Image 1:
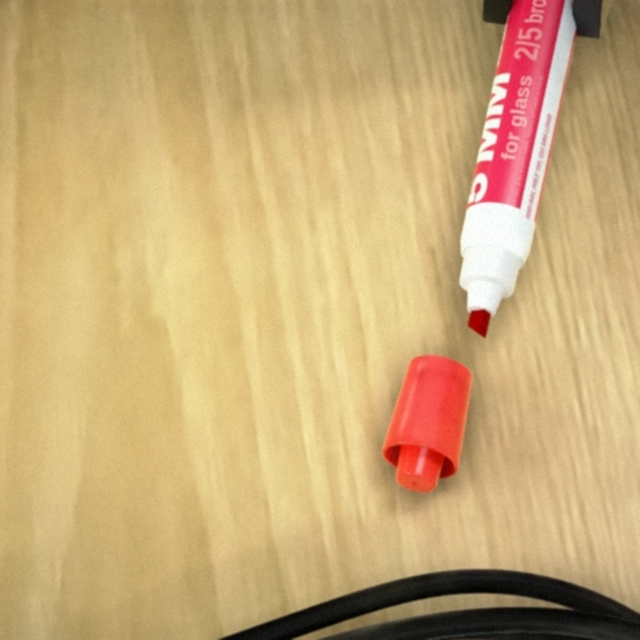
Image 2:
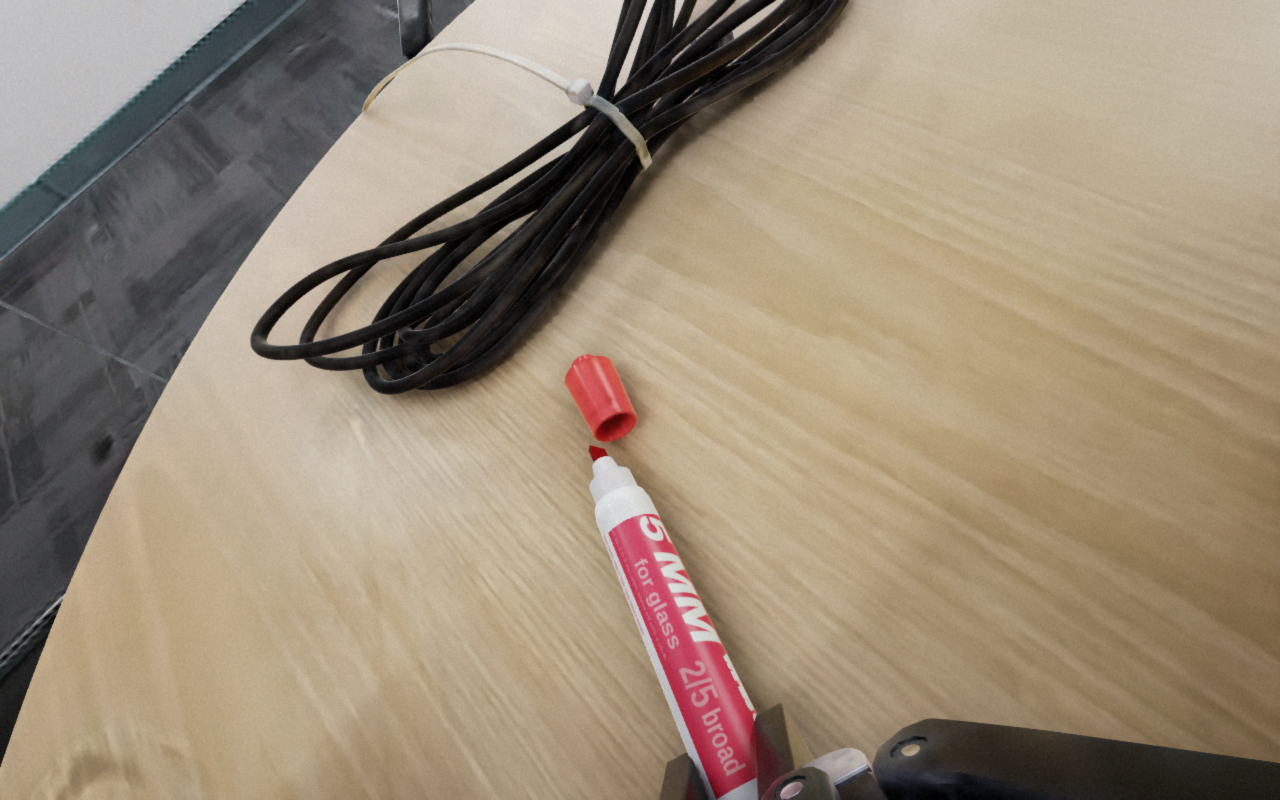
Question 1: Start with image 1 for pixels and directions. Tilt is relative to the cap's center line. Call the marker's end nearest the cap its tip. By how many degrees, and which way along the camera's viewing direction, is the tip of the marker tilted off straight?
3° away from the camera
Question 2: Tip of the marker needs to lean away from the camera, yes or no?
No
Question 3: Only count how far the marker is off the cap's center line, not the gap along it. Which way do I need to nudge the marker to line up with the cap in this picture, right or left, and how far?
Left, 6.7 mm
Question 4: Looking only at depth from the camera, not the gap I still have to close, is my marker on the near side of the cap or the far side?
It's on the near side.
